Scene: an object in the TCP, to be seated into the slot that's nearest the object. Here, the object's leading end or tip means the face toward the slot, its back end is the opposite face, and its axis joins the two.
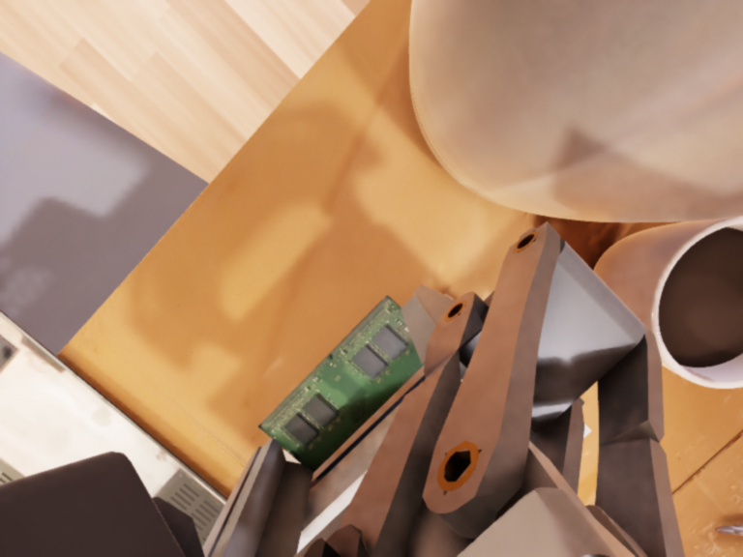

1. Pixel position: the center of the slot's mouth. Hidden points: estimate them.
(383, 417)
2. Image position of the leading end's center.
(376, 411)
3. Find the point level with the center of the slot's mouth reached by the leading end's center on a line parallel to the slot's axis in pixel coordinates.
(381, 416)
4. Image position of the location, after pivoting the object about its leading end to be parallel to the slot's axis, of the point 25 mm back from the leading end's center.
(328, 367)
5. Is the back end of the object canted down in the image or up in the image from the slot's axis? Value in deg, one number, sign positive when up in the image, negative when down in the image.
-1
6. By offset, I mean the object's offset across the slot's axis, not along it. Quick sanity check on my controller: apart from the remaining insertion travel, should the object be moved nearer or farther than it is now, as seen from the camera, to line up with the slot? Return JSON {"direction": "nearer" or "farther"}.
{"direction": "nearer"}
